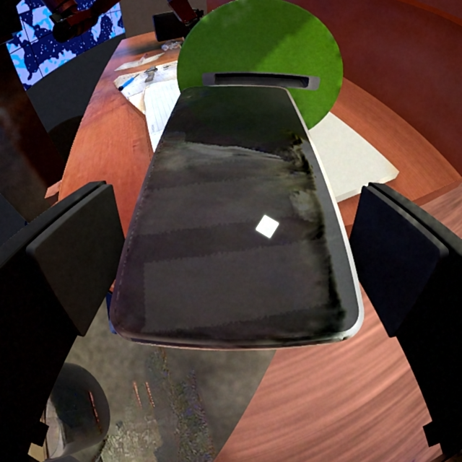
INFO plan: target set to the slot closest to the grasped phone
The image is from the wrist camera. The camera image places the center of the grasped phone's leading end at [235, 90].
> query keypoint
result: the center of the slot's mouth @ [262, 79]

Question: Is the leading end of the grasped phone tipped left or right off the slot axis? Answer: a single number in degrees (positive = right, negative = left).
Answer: 0.6
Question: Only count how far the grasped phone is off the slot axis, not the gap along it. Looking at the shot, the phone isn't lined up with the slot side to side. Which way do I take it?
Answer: Right
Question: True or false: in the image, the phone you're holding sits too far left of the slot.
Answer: True
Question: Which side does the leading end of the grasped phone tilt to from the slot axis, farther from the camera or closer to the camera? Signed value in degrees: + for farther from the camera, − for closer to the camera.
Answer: 0.8
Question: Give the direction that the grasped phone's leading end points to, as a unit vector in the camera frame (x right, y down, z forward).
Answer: [0.01, -0.84, 0.55]
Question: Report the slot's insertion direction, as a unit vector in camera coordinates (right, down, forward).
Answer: [-0.01, -0.84, 0.54]
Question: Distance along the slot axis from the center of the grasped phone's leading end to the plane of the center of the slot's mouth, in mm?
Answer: 20.2 mm
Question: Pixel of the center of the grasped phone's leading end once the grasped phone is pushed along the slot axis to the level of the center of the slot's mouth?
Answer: [234, 81]
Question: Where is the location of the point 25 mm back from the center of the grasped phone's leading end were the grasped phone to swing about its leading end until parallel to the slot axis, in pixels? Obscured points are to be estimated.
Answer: [235, 104]
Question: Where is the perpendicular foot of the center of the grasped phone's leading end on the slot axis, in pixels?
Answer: [265, 88]
